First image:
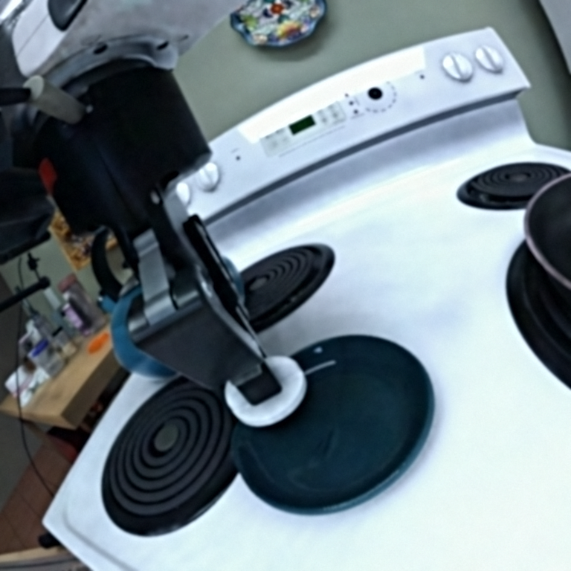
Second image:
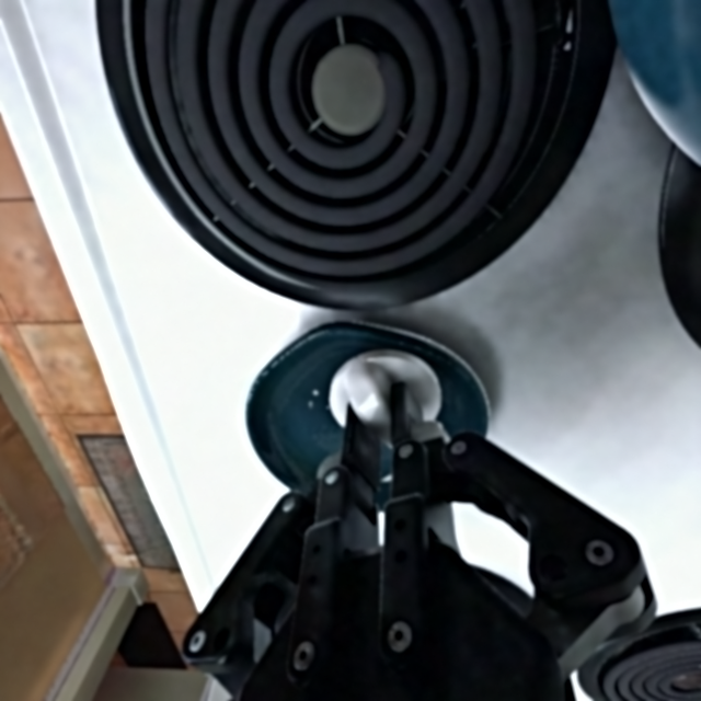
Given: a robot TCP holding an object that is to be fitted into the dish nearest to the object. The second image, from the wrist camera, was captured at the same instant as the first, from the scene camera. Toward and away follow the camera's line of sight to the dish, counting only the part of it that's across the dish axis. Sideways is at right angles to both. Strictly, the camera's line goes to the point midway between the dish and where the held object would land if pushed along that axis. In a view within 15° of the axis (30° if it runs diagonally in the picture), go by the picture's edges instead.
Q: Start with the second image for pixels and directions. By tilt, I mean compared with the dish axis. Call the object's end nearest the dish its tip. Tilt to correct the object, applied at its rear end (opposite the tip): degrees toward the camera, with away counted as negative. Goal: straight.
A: 4°

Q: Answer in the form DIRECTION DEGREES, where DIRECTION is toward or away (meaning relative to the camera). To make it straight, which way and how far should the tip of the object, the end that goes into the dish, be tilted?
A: away 4

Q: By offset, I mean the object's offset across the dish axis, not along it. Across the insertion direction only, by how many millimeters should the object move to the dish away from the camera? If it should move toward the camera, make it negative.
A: +33 mm

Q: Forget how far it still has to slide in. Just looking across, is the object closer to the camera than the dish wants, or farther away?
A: closer

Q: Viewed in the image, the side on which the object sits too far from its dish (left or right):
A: Right
